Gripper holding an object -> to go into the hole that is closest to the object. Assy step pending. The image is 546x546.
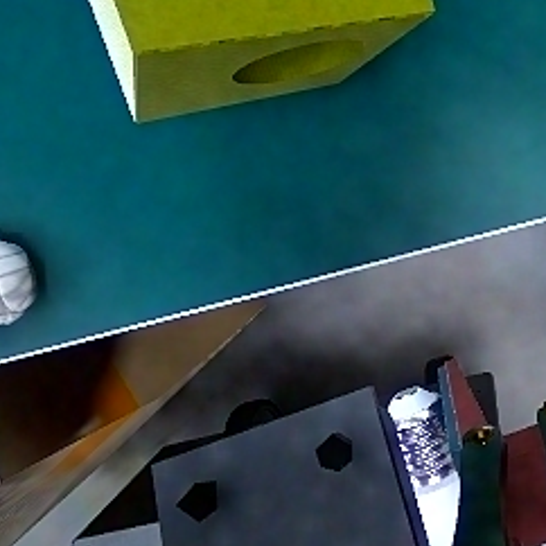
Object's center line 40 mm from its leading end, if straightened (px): [437, 491]
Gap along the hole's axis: 115.9 mm
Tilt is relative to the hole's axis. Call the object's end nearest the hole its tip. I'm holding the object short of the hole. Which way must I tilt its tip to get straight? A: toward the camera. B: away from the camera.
A
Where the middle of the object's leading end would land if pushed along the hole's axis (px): [301, 61]
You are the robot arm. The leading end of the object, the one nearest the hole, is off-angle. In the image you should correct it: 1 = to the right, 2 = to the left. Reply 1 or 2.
1
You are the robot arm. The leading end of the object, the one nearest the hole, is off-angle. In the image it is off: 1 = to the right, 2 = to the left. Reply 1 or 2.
2
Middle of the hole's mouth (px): [301, 63]
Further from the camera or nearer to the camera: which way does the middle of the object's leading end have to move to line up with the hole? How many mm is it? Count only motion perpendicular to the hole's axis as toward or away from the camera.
Hard to tell from this view: somewhere between 0.0 mm and 13.0 mm further. A closer look or another angle would help.
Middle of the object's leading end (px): [405, 392]
